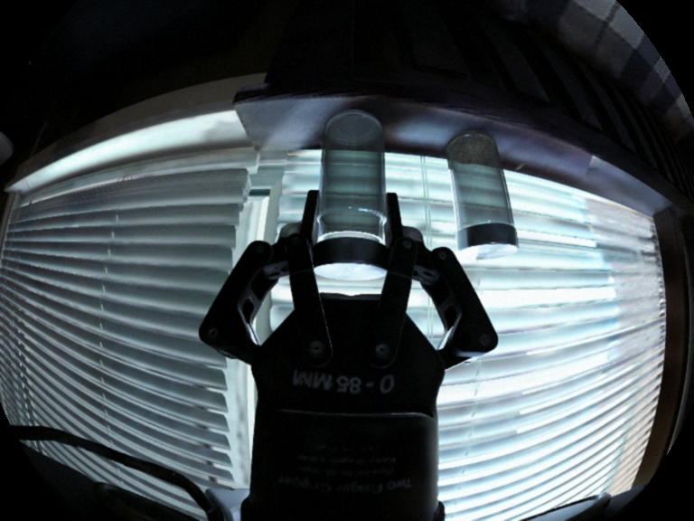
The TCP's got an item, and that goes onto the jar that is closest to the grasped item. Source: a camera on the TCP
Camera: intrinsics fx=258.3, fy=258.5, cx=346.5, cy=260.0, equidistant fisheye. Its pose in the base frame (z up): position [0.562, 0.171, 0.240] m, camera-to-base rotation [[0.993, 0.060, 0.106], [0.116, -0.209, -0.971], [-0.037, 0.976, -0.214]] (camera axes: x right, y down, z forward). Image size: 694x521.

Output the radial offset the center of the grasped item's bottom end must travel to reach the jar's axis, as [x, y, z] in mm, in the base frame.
[-0.5, 0.8, 0.0]
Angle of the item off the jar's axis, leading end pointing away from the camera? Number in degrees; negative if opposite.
4
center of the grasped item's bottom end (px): (350, 250)
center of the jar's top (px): (350, 241)
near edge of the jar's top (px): (350, 231)
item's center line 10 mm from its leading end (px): (350, 266)
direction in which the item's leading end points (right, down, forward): [0.04, -0.96, 0.27]
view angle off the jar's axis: 73°
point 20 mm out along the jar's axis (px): (349, 275)
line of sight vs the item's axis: 72°
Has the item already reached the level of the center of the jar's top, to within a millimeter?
no
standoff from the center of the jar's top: 5.1 mm
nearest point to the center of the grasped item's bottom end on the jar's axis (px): (350, 250)
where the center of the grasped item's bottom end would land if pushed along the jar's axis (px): (351, 242)
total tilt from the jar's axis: 4°
